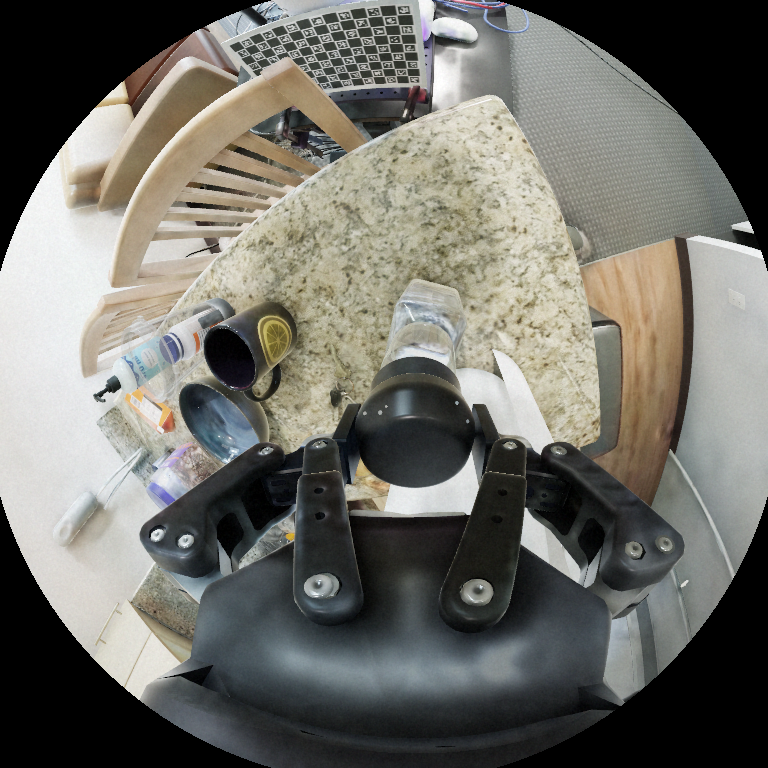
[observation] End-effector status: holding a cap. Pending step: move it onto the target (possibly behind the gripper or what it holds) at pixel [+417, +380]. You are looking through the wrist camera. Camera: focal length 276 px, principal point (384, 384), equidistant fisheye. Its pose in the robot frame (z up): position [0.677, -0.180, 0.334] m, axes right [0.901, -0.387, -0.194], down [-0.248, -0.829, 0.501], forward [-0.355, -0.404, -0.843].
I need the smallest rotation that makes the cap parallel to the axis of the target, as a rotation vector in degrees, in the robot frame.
[-5, -4, 0]
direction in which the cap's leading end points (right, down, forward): [0.10, -0.56, 0.82]
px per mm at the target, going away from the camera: 1.5
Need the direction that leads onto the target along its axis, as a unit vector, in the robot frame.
[0.00, 0.00, -1.00]
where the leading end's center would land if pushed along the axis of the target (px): (418, 381)
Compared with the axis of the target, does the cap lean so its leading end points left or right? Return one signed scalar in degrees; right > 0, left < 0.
-6
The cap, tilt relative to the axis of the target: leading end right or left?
left
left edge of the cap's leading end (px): (369, 391)
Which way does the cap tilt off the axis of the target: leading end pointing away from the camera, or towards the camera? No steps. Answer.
towards
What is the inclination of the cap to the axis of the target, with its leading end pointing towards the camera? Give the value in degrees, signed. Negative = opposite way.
3
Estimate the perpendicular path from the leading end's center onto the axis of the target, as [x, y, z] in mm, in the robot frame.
[-0.5, 0.7, 0.0]
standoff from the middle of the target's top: 16.4 mm
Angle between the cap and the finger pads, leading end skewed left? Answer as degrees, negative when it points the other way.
0
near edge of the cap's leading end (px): (423, 356)
